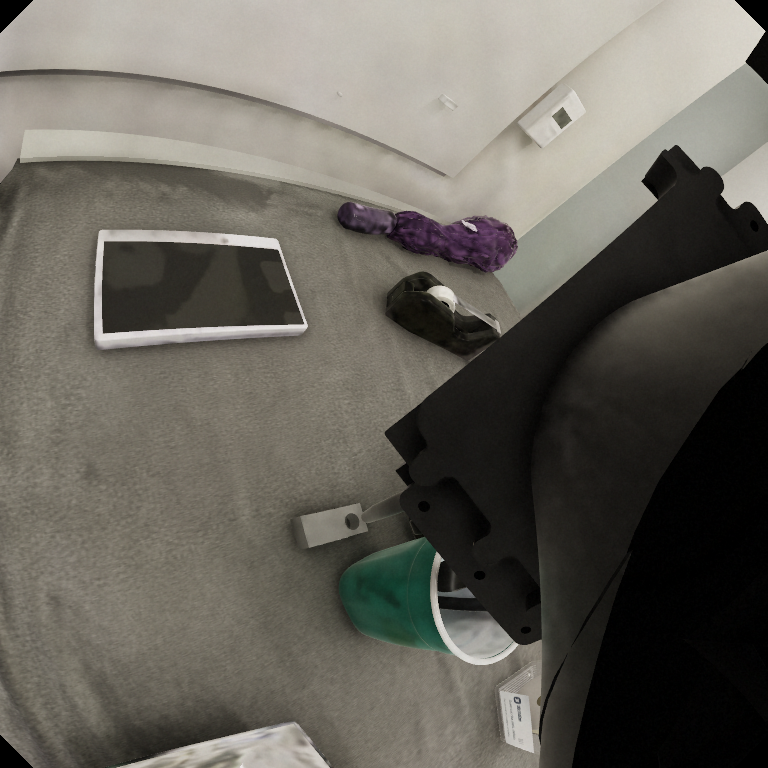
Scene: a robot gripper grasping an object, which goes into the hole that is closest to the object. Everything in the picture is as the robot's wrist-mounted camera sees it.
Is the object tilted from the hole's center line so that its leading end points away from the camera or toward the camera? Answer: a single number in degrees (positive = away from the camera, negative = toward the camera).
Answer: +7
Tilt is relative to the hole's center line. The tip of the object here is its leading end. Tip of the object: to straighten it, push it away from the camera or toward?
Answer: Toward
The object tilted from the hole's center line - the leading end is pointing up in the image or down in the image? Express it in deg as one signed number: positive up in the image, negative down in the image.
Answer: -4
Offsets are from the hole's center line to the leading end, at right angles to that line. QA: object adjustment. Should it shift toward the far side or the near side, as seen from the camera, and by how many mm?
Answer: Near side, 3.3 mm
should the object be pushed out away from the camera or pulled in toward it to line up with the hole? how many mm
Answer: pulled in toward the camera, 3.3 mm
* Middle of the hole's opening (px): (352, 521)
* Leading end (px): (365, 517)
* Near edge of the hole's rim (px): (345, 523)
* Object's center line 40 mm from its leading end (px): (391, 506)
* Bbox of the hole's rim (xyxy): [344, 513, 359, 529]
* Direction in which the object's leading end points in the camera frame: [-0.46, 0.50, 0.73]
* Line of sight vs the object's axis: 28°
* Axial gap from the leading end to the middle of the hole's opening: 14.6 mm
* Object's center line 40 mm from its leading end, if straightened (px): (398, 508)
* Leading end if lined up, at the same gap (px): (362, 518)
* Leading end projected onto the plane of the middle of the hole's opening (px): (355, 520)
